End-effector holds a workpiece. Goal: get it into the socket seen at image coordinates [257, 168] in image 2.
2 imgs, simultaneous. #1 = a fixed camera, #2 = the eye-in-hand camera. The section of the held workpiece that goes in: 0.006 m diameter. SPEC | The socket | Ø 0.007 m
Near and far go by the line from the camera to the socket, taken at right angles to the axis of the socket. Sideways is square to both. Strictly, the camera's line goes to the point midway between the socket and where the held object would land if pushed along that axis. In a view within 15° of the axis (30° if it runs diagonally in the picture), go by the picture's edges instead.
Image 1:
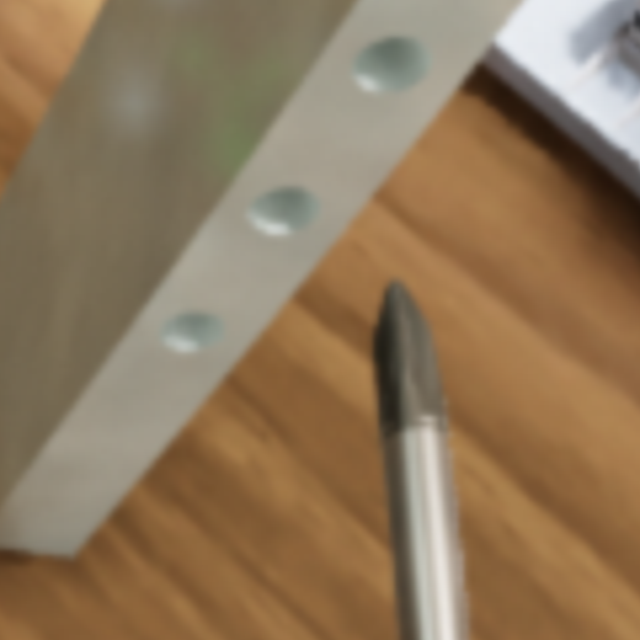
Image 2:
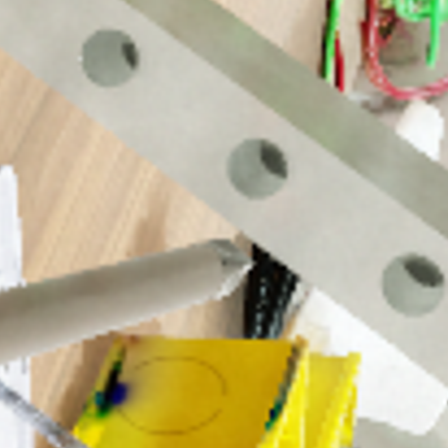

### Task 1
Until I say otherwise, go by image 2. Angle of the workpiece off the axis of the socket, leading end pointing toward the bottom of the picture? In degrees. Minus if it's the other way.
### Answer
3.3

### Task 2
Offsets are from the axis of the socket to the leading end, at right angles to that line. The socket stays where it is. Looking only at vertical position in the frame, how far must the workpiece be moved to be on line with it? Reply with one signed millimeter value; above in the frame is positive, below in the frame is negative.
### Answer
+8.8 mm

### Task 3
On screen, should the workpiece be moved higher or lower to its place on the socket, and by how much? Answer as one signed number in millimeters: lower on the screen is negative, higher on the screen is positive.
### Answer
+8.8 mm

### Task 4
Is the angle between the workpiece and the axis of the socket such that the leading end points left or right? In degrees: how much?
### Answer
7.6° right
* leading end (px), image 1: (394, 281)
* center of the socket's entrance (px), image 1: (284, 210)
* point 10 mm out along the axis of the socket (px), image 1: (300, 300)
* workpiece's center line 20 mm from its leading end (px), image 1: (420, 497)
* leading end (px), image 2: (244, 259)
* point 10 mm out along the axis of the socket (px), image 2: (239, 178)
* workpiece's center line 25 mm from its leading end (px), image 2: (161, 282)
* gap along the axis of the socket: 10.2 mm
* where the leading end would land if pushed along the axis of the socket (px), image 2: (262, 246)
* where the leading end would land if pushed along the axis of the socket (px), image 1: (375, 189)

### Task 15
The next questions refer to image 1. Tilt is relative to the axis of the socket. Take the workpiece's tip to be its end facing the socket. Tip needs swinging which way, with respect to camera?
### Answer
Away from the camera.

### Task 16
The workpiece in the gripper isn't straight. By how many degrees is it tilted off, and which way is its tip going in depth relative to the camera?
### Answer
7.7°, tip toward the camera
